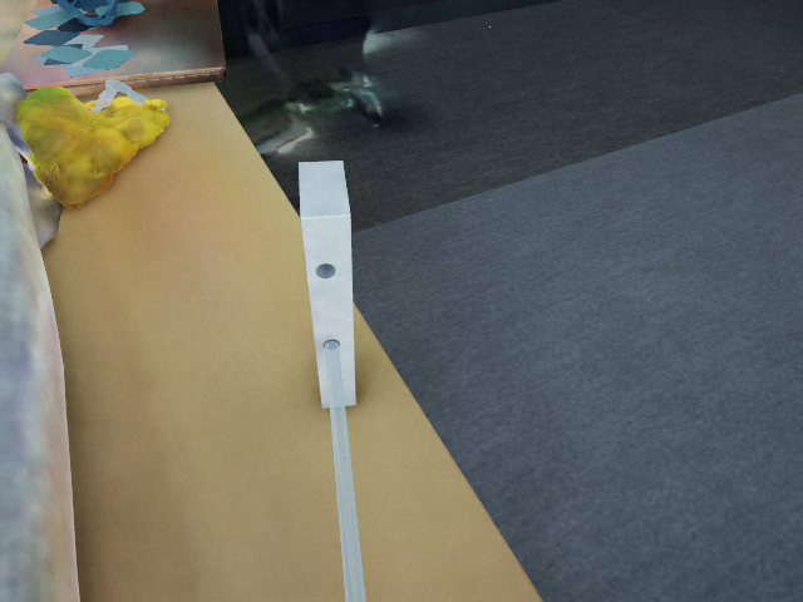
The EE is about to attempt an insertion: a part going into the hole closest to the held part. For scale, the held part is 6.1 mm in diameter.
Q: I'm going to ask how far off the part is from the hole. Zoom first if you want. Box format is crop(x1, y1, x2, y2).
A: crop(280, 300, 410, 430)
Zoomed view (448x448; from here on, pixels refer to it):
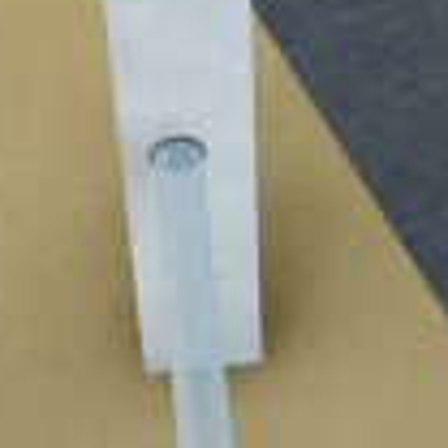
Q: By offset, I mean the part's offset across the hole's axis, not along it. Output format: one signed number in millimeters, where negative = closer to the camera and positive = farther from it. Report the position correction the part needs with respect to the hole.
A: 4
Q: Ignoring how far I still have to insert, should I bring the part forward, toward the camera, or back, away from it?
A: I should bring it back.
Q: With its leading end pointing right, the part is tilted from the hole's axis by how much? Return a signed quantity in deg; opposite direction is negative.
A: -0.5
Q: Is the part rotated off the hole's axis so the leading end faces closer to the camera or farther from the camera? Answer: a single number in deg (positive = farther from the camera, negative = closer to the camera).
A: 1.3
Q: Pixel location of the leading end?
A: (178, 158)
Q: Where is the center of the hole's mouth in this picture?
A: (177, 155)
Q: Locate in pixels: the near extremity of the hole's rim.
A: (175, 135)
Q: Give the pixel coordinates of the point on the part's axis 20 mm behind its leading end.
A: (190, 282)
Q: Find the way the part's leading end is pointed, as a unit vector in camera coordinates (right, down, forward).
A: [-0.16, -0.70, 0.69]
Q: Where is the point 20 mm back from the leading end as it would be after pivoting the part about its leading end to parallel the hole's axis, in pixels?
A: (188, 284)
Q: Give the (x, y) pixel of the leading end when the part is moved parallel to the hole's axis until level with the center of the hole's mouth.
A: (176, 137)
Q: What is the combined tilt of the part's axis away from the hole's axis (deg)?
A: 1.4
